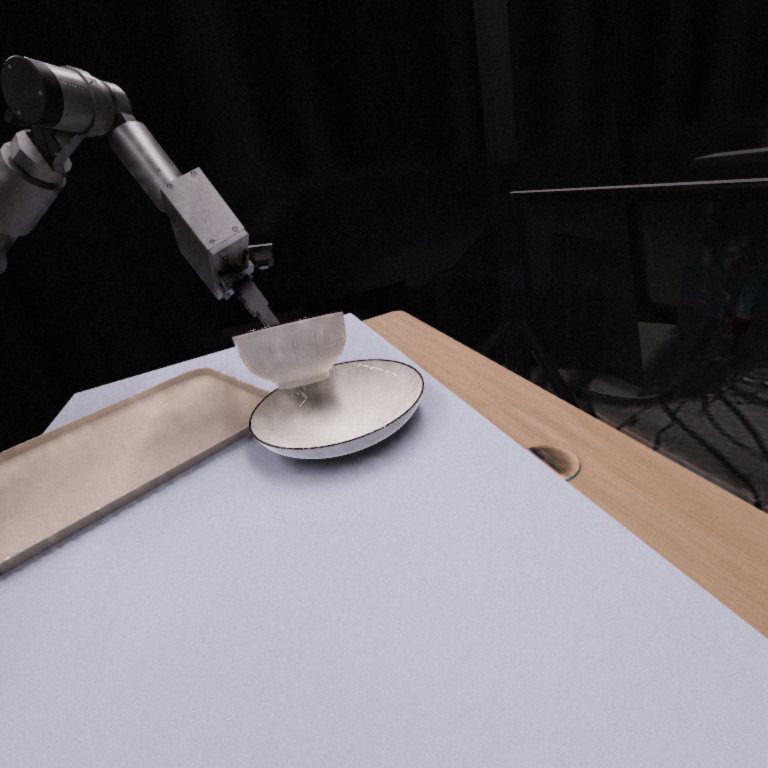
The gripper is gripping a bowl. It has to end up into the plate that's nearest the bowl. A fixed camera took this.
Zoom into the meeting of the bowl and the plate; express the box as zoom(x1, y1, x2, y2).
zoom(120, 200, 550, 630)
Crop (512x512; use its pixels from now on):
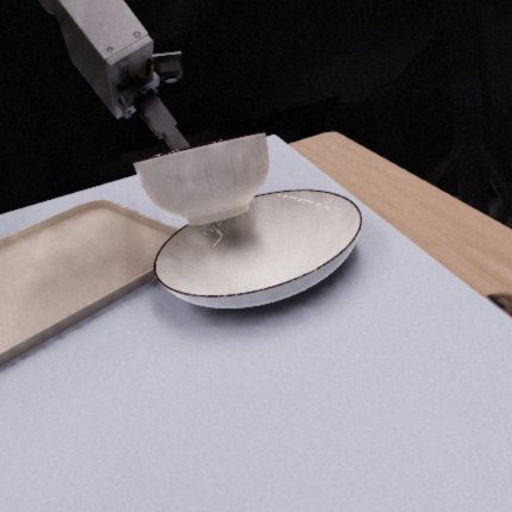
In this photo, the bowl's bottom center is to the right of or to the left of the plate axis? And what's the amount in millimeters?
27.6 mm left
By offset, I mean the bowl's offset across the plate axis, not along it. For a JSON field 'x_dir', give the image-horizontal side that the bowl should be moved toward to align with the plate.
right
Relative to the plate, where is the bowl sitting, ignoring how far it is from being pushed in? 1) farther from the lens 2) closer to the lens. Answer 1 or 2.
1
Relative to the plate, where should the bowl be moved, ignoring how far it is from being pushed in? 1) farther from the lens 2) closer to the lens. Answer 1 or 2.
2
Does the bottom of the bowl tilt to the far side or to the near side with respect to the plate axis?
Near side
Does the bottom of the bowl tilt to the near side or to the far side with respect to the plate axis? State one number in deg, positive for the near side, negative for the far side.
+16.0
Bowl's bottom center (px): (219, 217)
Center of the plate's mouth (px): (257, 234)
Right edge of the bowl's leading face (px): (249, 209)
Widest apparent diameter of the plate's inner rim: 211 px
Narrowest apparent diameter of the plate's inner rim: 91 px
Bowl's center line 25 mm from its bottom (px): (212, 190)
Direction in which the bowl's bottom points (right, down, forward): [0.23, 0.96, 0.16]
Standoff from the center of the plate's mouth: 10.1 mm
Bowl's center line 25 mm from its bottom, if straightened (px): (211, 192)
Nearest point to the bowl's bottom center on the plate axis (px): (254, 223)
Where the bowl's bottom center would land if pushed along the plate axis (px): (222, 227)
